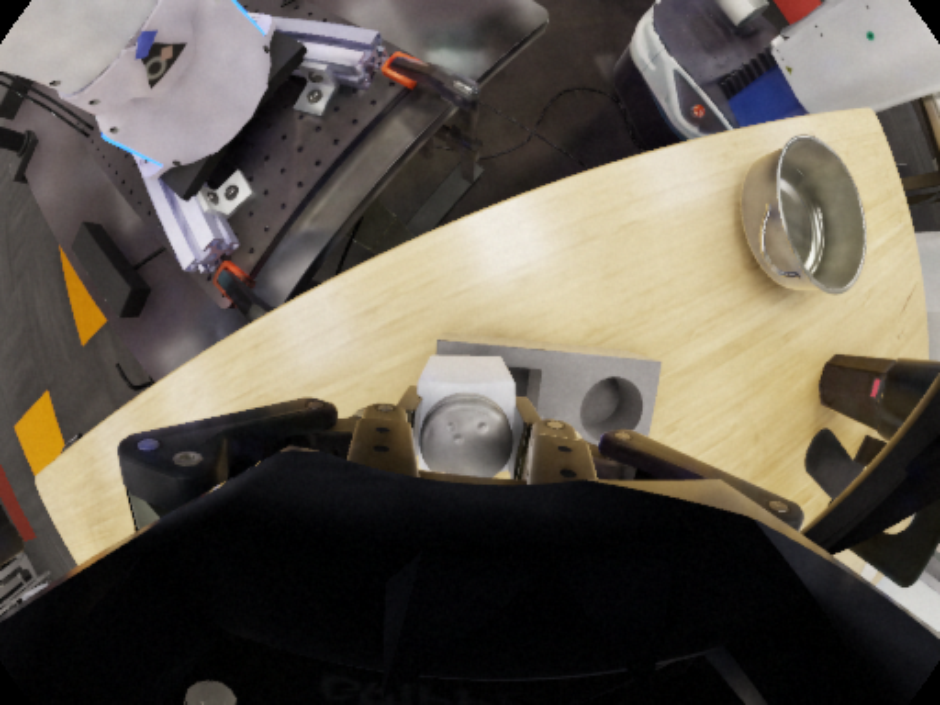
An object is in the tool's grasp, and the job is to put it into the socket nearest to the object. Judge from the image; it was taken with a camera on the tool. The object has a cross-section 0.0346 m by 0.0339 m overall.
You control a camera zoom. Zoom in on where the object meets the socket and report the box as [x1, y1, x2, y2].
[350, 260, 600, 510]
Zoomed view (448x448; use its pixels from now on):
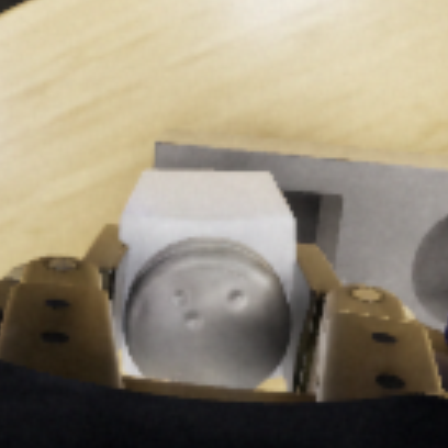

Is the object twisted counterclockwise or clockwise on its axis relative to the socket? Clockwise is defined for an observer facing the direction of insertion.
Counterclockwise

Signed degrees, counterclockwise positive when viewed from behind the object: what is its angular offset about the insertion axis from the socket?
+4.6

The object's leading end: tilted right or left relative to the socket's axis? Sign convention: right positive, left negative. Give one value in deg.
0.0

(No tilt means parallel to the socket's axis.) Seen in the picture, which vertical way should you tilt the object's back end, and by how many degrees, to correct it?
Up, 2.3°

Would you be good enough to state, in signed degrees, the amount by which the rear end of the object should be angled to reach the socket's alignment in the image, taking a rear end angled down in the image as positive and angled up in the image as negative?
-2.3°

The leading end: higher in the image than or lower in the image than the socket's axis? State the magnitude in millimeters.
8.9 mm higher

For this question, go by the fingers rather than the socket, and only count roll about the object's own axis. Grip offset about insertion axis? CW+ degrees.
-6.2°

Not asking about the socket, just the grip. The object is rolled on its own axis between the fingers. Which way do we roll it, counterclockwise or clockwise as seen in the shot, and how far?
Clockwise, 6.2°

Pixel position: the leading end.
(205, 233)

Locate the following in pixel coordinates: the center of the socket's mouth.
(271, 254)

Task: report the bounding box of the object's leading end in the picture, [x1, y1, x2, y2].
[142, 169, 271, 295]

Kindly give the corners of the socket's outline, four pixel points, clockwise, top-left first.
(213, 183), (344, 195), (326, 321), (200, 311)

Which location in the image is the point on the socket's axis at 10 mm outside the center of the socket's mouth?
(275, 263)

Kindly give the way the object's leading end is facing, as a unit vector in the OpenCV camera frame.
[-0.01, -0.16, 0.99]
